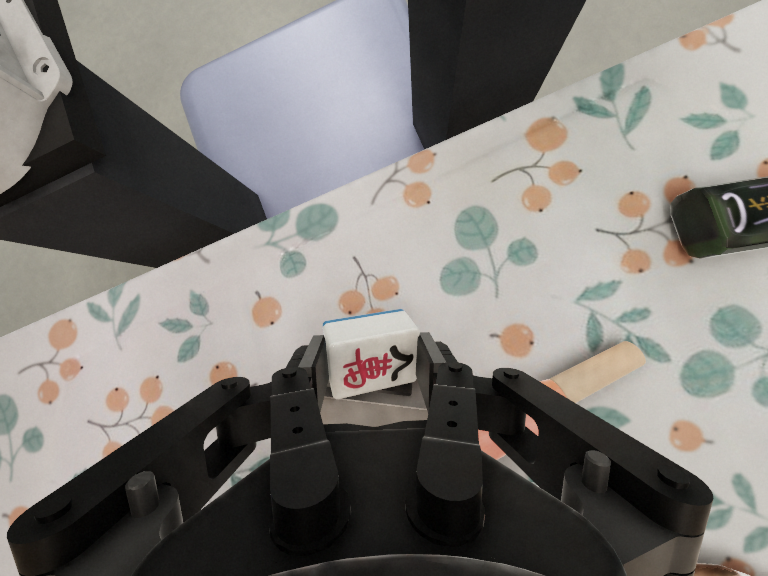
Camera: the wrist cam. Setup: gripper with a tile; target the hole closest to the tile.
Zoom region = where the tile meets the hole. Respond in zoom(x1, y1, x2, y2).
zoom(300, 260, 470, 430)
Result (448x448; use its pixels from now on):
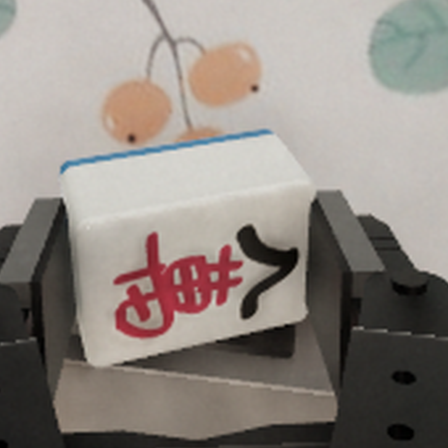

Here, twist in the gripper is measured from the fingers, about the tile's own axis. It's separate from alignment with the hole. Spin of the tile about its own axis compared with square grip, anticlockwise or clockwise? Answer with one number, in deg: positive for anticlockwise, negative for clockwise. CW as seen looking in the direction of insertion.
+15

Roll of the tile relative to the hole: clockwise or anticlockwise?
anticlockwise

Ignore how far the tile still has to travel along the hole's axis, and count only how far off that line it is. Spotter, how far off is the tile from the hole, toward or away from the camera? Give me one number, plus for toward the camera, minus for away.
+2.7 mm

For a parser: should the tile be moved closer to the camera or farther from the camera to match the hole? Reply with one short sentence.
It should be moved farther from the camera.

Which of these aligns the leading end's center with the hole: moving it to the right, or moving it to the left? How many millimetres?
0.3 mm left

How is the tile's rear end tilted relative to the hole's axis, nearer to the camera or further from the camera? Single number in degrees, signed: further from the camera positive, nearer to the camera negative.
-1

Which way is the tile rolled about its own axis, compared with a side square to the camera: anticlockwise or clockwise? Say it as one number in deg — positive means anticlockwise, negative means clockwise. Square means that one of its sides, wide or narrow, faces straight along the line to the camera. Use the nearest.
+15
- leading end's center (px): (188, 309)
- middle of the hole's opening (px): (186, 305)
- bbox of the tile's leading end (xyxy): [71, 256, 309, 373]
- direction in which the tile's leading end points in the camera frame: [0.00, 0.90, 0.43]
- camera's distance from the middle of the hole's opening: 17.5 cm
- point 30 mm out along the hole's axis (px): (187, 177)
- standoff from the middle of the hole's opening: 1.3 mm
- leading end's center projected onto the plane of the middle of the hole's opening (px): (188, 314)
